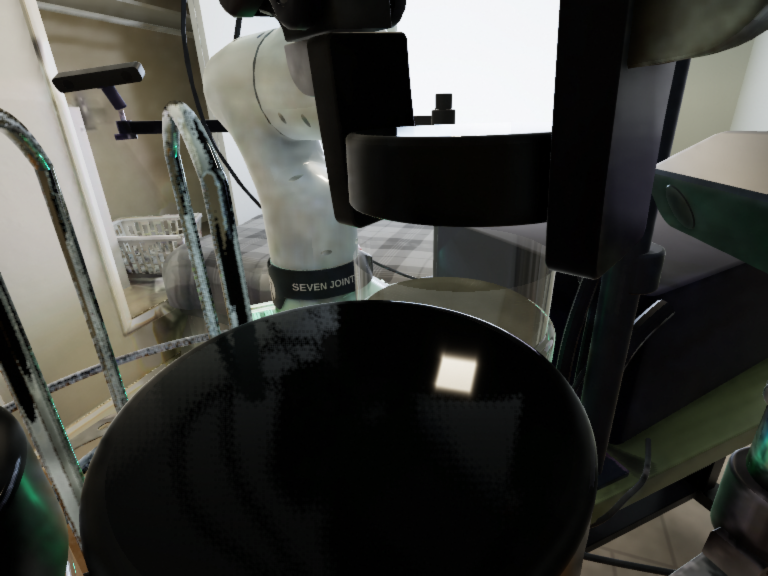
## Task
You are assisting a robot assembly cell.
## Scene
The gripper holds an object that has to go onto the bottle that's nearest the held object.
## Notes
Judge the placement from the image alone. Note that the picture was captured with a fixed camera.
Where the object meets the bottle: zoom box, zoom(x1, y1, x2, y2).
zoom(240, 0, 620, 380)
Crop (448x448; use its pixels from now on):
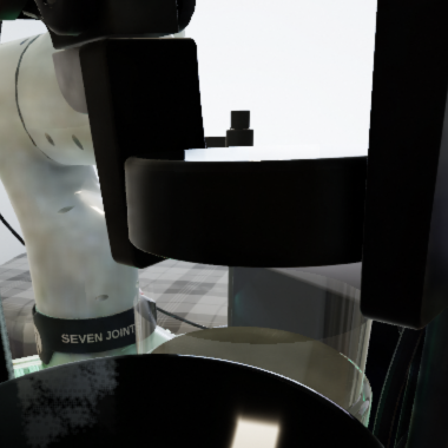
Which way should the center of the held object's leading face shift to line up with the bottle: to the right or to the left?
left
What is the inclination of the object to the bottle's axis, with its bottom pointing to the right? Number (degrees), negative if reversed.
0
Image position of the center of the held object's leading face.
(267, 232)
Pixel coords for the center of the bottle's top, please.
(246, 363)
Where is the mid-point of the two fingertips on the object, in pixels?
(266, 279)
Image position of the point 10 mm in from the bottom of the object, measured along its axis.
(270, 167)
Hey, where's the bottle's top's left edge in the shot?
(145, 358)
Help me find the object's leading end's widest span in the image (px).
292
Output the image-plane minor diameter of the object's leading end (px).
58
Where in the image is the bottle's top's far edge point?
(248, 325)
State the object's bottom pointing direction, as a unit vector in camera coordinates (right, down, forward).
[0.04, 0.92, 0.40]
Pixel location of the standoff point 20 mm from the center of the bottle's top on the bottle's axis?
(249, 255)
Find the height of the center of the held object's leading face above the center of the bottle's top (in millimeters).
24.0
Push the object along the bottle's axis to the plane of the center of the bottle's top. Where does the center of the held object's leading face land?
(261, 364)
